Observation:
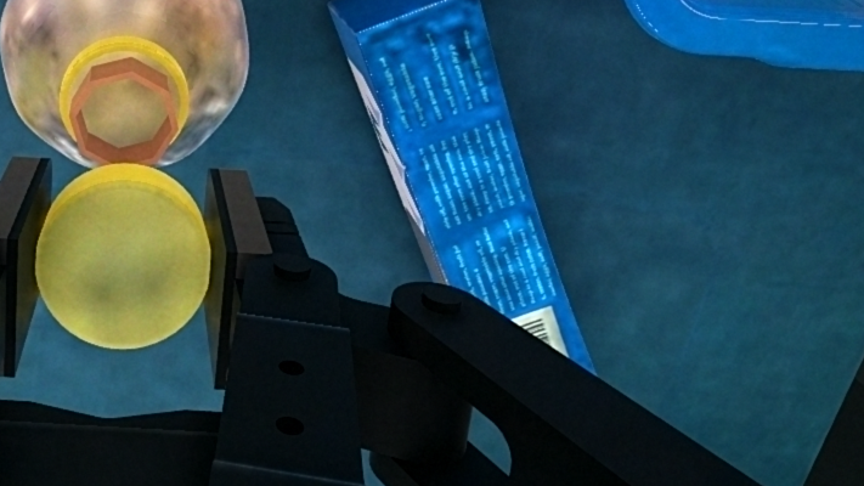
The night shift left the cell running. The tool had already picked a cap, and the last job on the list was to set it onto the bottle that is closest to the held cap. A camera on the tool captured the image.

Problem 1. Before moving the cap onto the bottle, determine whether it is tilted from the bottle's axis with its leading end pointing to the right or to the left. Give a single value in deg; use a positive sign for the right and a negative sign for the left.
0

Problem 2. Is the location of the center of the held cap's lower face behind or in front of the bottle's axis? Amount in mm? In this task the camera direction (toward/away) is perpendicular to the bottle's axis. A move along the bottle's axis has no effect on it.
7.2 mm behind

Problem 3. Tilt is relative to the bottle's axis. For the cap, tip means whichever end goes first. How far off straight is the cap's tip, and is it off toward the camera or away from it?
13°, away from the camera

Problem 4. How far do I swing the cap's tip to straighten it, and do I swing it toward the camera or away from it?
13°, toward the camera

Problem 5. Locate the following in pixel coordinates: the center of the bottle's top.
(123, 123)

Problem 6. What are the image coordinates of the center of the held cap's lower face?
(124, 241)

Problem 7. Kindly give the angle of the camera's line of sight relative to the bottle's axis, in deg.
23

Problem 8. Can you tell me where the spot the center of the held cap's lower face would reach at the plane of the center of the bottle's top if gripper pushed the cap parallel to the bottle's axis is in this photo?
(125, 152)

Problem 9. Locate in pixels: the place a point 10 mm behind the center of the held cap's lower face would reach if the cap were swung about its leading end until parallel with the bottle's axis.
(124, 272)

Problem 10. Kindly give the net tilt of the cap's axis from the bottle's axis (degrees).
13
